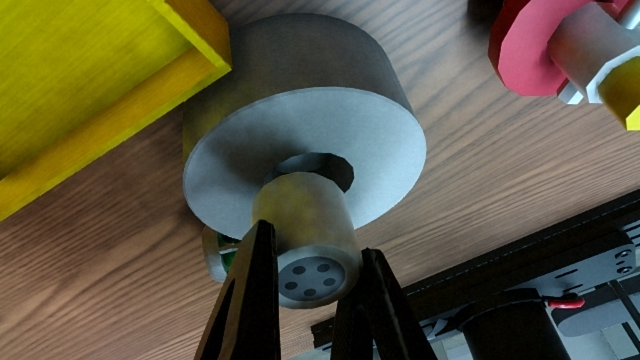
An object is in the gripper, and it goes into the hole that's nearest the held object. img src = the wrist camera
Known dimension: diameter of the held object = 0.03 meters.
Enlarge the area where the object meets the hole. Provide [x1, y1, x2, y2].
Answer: [160, 40, 450, 330]
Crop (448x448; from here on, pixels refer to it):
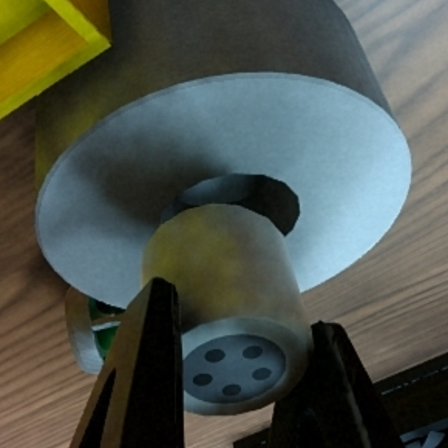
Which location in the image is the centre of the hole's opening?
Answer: [230, 221]
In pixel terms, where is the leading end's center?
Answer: [213, 255]
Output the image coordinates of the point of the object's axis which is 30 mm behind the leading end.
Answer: [232, 370]
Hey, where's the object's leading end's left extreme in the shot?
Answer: [144, 269]
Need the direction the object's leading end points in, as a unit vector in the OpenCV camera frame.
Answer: [-0.15, -0.63, 0.77]
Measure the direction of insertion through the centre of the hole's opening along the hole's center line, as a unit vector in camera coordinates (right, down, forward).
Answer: [-0.19, -0.78, 0.60]
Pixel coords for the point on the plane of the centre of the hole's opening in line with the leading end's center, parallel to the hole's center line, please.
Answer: [205, 214]
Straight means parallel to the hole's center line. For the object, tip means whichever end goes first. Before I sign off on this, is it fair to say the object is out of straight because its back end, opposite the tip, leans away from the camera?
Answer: No
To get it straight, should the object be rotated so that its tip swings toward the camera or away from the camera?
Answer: Toward the camera
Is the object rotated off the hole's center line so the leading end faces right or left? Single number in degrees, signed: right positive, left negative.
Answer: 0.7
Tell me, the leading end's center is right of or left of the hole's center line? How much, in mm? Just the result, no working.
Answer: left, 5.2 mm
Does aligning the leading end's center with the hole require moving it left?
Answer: no
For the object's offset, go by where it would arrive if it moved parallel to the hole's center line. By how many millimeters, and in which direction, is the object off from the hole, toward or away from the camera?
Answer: 4.6 mm toward the camera
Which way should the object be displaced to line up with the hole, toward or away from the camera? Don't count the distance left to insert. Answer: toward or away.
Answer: away
